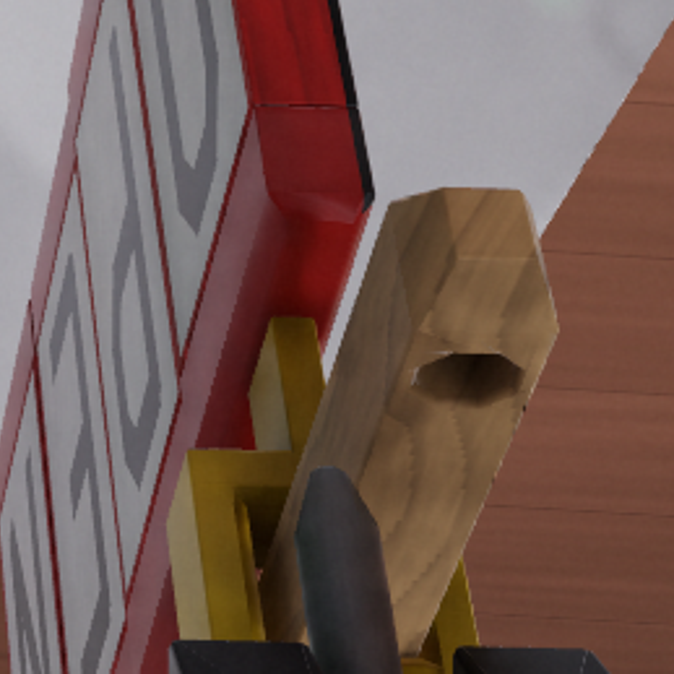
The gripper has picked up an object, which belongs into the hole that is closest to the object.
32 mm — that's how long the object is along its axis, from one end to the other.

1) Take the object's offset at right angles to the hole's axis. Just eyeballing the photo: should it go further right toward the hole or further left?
It should go further right.

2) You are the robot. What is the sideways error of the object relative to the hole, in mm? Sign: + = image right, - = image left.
-9.6 mm

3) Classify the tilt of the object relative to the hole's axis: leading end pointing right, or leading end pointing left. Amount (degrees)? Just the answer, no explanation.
1° right

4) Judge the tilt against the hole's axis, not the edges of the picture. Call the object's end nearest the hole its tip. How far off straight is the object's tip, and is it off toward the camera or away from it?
4°, toward the camera

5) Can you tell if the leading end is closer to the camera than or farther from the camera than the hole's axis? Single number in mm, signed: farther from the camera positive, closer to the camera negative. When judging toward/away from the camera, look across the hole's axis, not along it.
6.9

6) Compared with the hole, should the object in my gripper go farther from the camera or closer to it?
It should go closer to the camera.

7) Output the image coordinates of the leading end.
(326, 470)

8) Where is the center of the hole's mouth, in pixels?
(466, 379)

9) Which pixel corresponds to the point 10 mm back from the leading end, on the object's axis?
(350, 628)

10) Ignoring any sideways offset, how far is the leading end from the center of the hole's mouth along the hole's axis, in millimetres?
1.6 mm

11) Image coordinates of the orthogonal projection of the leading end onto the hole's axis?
(472, 403)

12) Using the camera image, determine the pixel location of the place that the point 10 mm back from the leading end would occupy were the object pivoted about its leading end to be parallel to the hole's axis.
(352, 624)

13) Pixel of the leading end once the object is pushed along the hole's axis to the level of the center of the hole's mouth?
(322, 446)
